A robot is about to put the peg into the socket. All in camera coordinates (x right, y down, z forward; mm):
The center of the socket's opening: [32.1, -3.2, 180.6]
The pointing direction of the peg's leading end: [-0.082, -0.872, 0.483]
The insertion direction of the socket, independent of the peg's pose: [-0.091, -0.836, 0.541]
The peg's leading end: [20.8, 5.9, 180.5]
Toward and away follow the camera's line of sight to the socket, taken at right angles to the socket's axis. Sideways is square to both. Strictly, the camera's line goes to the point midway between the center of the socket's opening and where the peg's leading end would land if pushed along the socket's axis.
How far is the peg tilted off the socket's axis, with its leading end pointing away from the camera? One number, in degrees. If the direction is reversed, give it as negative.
-4
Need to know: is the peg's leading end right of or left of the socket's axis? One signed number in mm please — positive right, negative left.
-12.7
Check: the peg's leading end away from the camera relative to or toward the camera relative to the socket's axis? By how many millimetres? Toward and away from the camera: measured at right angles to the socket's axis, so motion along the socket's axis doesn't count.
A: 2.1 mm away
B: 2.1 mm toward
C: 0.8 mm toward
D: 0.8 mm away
A
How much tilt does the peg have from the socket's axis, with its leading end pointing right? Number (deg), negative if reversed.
1
